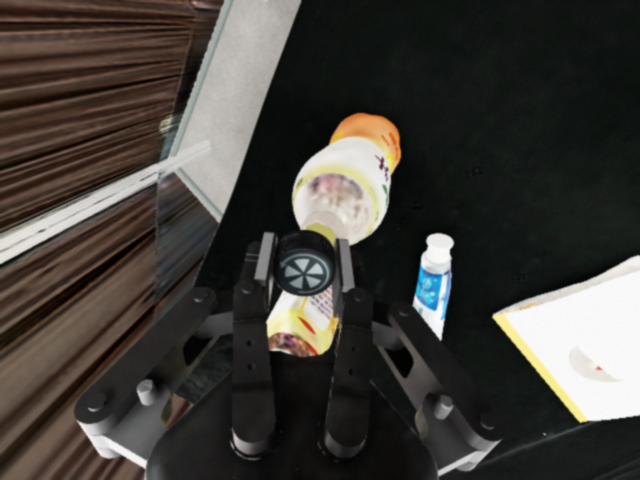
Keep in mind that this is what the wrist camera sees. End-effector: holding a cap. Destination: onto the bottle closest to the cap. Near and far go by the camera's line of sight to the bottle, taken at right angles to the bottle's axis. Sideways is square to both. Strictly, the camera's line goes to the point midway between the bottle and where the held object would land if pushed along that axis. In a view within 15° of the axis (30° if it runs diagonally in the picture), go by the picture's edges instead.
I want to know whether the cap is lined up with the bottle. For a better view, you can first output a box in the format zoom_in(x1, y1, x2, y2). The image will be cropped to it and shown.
zoom_in(250, 180, 370, 300)
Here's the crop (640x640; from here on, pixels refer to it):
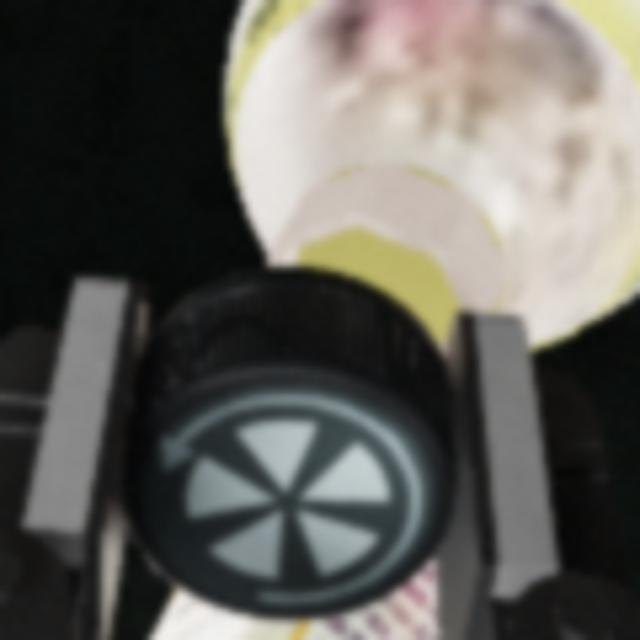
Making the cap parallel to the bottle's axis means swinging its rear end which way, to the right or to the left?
left
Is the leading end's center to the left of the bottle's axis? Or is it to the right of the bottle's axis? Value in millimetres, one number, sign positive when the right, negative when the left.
-2.9
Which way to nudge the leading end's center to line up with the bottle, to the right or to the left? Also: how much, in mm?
2.9 mm right
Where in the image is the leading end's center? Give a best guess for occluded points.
(292, 399)
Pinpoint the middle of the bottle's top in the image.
(366, 321)
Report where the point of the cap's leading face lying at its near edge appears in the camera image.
(355, 275)
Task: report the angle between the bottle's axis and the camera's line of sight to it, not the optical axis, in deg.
34
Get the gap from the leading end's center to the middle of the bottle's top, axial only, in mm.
16.5
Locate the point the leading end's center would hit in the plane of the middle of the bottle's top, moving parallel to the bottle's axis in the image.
(338, 317)
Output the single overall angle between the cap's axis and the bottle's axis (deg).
15
